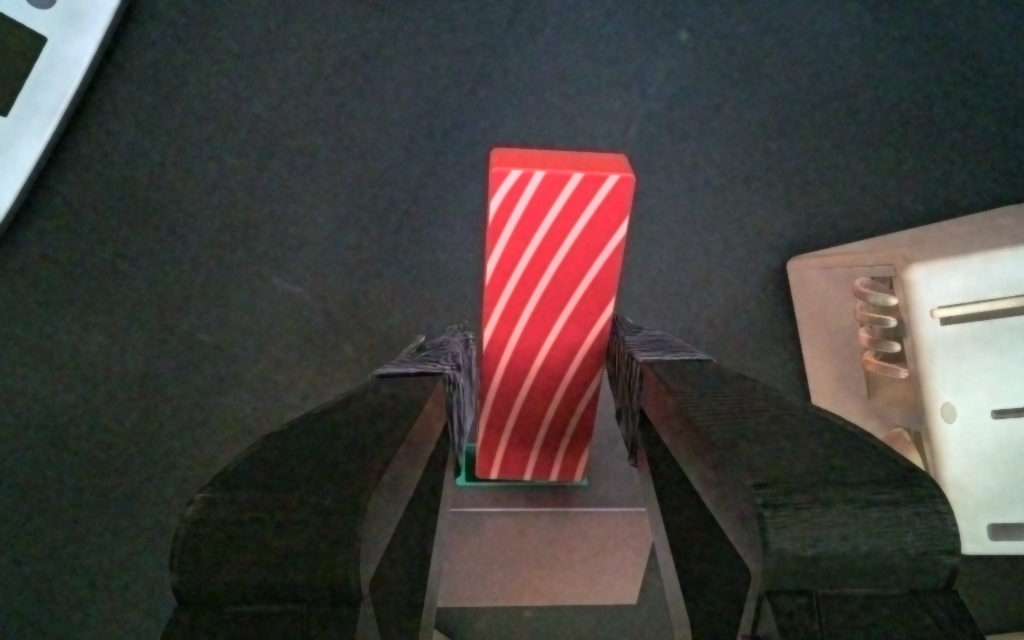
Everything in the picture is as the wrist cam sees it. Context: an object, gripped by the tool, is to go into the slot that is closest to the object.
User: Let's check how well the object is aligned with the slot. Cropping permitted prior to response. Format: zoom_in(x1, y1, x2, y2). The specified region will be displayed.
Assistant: zoom_in(250, 30, 770, 550)
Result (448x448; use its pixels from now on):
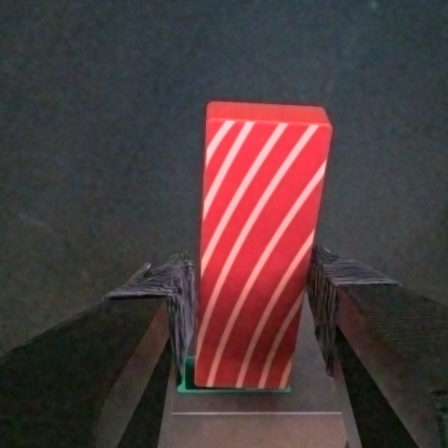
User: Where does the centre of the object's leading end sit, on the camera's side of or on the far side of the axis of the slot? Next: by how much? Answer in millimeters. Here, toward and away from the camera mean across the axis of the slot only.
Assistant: 5.2 mm to the camera's side
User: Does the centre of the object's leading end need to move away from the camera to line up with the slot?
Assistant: Yes
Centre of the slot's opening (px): [233, 373]
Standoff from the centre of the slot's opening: 5.0 mm
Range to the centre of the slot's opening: 17.6 cm
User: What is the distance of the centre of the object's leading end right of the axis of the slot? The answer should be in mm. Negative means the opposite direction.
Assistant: 2.1
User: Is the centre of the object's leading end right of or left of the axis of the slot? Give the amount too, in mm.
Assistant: 2.1 mm right
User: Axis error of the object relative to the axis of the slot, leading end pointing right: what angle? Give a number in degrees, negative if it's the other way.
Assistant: 0.1
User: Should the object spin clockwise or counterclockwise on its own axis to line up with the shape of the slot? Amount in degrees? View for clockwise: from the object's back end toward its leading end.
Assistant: 2.4° counterclockwise
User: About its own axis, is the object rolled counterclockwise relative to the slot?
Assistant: No
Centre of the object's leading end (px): [240, 375]
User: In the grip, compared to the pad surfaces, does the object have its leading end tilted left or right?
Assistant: Left
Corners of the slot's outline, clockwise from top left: [185, 358], [277, 358], [283, 389], [185, 389]
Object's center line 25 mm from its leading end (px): [248, 303]
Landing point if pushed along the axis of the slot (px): [239, 387]
